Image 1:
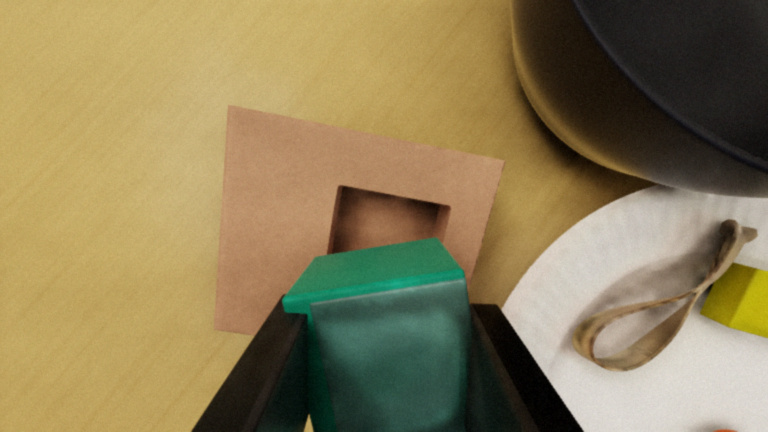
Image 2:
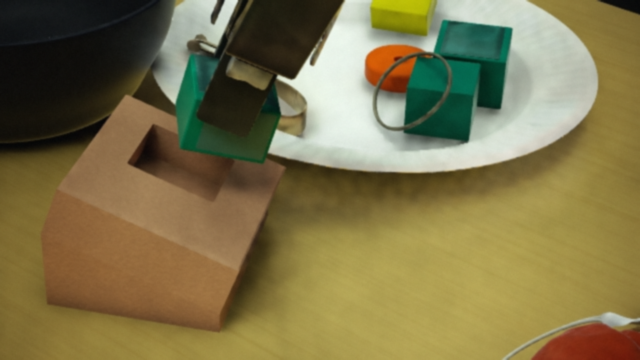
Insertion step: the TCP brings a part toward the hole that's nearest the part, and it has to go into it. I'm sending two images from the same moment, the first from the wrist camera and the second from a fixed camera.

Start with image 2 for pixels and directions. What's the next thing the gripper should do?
Swing the part's back end 4 deg to the right, pivoting on its leading end. Turn it 20 deg clockwise, as seen from its back end. Shift the part 9 mm to the left and 1 mm toward the viewer. Then push it straight in.
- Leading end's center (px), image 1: (386, 306)
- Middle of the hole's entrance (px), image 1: (384, 251)
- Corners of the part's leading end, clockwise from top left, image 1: (313, 256), (438, 236), (454, 354), (338, 372)
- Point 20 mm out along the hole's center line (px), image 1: (385, 278)
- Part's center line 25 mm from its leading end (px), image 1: (388, 371)
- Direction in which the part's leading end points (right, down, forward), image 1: [0.00, -0.16, 0.99]
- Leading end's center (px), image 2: (218, 134)
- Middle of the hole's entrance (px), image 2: (182, 161)
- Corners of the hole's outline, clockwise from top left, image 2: (153, 123), (235, 160), (213, 202), (126, 163)
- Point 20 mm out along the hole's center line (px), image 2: (198, 123)
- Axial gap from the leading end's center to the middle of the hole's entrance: 18 mm
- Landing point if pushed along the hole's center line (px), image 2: (204, 168)
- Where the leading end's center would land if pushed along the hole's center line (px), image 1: (384, 277)
